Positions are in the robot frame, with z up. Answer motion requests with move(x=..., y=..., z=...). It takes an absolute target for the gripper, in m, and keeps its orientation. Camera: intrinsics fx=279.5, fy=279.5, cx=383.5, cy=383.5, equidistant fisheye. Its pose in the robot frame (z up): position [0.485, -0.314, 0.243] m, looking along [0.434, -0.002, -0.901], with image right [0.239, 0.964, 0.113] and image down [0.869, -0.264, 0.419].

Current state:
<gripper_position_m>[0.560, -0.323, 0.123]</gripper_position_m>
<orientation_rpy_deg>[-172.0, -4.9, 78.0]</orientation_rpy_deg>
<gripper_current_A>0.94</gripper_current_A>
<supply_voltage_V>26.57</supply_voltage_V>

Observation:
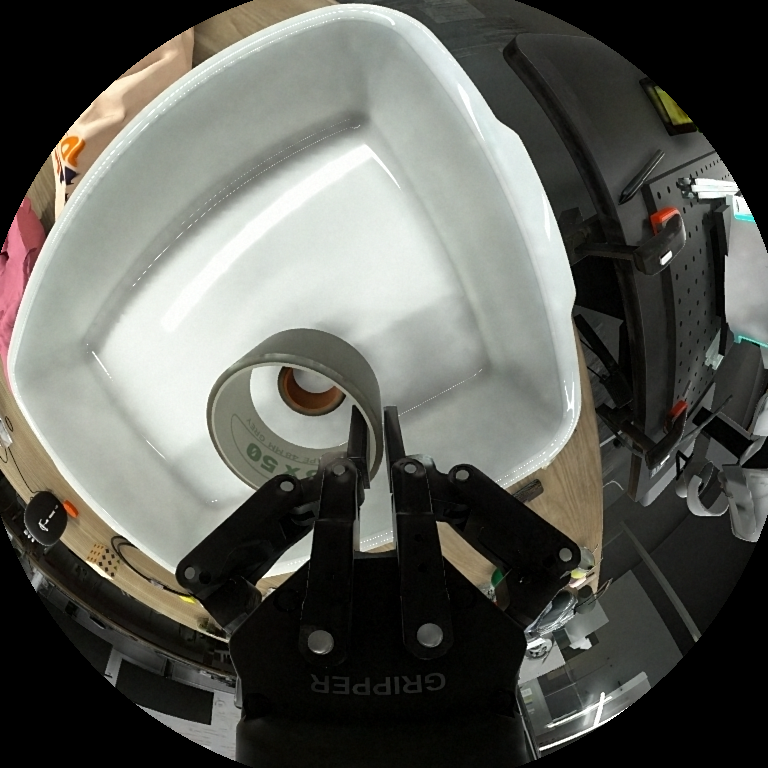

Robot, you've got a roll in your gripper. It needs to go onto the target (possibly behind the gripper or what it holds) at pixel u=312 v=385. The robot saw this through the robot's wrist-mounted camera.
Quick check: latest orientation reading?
[-172.0, -4.9, 78.0]

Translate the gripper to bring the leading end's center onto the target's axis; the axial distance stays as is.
move(x=0.560, y=-0.323, z=0.123)
